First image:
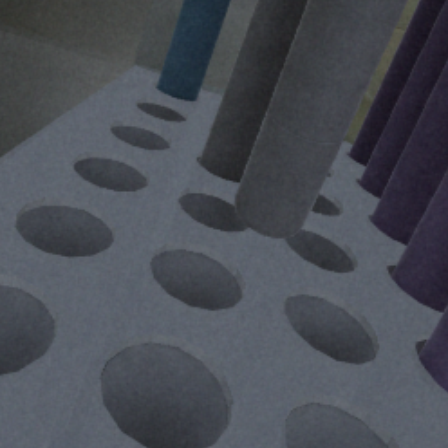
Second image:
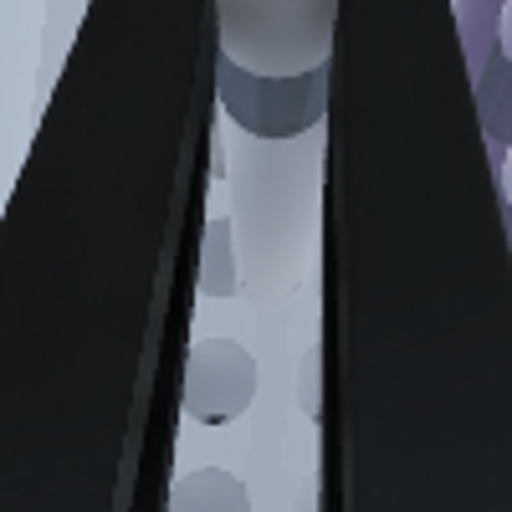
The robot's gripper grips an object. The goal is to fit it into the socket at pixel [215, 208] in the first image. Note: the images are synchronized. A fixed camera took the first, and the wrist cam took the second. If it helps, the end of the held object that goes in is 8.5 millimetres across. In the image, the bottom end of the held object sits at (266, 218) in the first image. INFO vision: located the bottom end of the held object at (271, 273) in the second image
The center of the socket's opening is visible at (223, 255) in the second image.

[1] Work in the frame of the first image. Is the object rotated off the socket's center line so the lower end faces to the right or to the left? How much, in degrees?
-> 0°
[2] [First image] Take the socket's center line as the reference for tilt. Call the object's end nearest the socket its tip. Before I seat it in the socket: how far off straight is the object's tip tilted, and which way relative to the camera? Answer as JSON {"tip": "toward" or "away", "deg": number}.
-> {"tip": "away", "deg": 8}
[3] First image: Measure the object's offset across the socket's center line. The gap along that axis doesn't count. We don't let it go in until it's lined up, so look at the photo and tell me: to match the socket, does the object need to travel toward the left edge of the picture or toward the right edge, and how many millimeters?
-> Toward the left edge, 6.0 mm
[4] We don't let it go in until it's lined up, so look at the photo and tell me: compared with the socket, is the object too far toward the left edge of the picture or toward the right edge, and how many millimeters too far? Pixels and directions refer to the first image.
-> Toward the right edge, 6.0 mm
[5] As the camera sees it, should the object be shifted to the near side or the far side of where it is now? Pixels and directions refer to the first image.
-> the far side
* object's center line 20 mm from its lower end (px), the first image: (330, 63)
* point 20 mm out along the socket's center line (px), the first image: (272, 57)
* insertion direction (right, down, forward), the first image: [-0.32, 0.90, 0.29]
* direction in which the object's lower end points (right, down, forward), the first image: [-0.28, 0.87, 0.41]
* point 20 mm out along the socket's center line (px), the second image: (225, 203)
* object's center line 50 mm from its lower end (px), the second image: (274, 197)
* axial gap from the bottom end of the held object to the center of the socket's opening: 2.4 mm
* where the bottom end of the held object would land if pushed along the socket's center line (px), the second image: (271, 279)
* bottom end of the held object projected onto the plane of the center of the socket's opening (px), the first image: (258, 235)
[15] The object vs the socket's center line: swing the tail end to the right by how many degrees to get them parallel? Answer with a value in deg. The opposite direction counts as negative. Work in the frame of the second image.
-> 1
